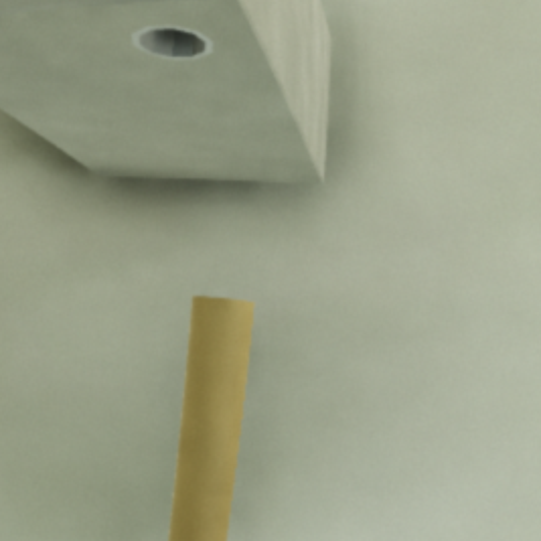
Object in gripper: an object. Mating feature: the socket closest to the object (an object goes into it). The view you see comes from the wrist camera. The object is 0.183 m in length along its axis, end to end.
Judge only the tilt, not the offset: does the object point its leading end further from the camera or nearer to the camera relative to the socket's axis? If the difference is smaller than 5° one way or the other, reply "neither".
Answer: neither
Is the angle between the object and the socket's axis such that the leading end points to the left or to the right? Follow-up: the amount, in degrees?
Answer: left, 1°
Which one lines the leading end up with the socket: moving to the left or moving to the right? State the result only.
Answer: left
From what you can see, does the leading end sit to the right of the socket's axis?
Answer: yes
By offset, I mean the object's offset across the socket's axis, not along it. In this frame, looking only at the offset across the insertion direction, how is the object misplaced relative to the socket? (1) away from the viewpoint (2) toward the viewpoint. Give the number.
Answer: 2
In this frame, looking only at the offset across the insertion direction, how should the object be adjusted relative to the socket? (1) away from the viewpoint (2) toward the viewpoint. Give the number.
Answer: 1
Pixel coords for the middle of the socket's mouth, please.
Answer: (172, 43)
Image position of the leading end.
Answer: (223, 299)
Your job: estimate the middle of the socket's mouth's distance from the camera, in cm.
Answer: 9.1 cm
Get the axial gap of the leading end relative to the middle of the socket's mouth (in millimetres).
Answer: 28.7 mm
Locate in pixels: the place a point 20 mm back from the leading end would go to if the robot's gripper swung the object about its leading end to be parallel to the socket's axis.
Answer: (199, 489)
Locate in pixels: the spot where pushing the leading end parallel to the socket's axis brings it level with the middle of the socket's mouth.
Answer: (245, 47)
